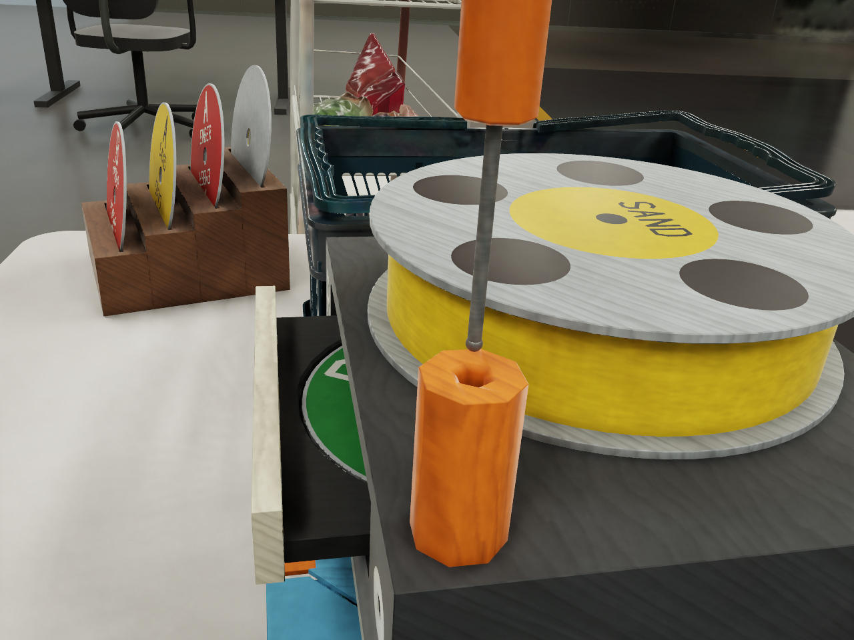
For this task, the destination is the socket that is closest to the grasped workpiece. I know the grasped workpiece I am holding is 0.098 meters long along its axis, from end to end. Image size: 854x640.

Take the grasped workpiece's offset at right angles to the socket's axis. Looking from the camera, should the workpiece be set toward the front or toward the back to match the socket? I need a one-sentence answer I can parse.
It should be set toward the back.
